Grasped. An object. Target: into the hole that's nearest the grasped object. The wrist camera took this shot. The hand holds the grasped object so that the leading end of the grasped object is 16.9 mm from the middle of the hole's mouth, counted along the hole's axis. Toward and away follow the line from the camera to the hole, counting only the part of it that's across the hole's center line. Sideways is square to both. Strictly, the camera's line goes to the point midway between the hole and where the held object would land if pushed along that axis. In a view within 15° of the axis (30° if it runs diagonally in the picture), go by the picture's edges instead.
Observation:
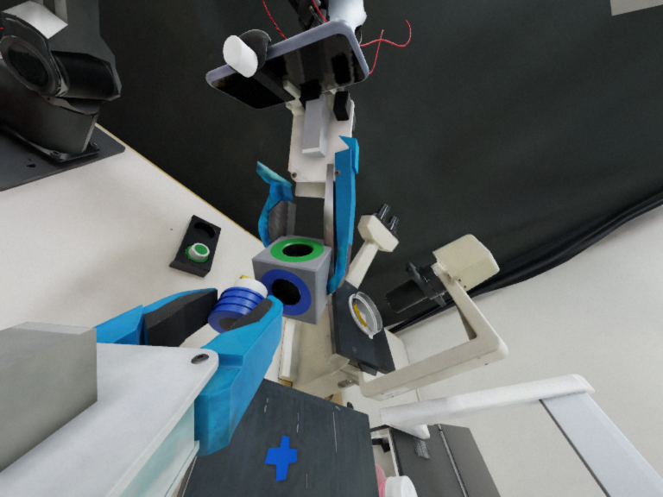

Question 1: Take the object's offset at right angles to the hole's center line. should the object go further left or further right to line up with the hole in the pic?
further right

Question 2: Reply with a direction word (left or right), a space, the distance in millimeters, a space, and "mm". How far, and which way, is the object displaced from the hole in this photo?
left 28.1 mm

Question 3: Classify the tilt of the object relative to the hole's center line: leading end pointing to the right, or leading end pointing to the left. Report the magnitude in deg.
Left, 18 degrees

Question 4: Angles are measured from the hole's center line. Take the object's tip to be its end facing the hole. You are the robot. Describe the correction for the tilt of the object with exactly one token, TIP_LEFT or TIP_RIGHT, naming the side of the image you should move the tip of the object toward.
TIP_RIGHT

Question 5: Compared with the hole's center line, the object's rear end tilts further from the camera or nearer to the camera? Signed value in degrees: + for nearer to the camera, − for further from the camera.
-2

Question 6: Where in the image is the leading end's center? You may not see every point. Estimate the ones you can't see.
(250, 288)

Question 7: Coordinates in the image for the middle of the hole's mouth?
(284, 293)

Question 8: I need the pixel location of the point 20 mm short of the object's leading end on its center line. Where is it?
(243, 306)

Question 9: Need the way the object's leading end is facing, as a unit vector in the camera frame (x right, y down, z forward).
[0.05, -0.62, 0.78]

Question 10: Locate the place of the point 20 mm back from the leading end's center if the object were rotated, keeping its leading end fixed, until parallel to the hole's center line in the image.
(237, 302)

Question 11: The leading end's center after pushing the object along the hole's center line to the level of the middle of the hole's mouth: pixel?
(260, 279)
